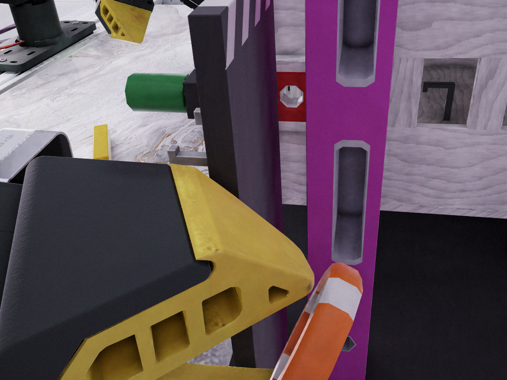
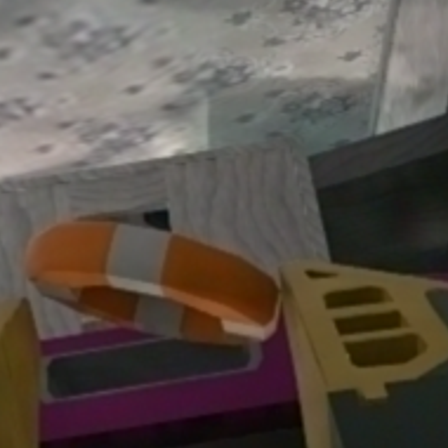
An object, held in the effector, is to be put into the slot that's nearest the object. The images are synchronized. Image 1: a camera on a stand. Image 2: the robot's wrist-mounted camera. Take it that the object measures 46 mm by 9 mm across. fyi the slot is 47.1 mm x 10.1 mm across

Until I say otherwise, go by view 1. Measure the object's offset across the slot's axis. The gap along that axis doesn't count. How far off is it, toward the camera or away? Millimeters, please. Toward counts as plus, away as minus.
-7 mm
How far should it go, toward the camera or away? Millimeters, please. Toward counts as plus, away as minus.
+7 mm
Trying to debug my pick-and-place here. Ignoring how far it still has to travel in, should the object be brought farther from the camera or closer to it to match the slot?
Closer
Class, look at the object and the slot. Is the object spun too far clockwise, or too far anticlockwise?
clockwise
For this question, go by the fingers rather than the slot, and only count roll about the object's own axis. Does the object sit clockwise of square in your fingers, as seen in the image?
Yes
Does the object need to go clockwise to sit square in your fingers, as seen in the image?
No
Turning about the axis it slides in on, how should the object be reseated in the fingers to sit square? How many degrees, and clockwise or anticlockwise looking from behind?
19 degrees anticlockwise
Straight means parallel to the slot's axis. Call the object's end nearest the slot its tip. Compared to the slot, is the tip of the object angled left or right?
Right.
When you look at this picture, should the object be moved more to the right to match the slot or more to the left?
right
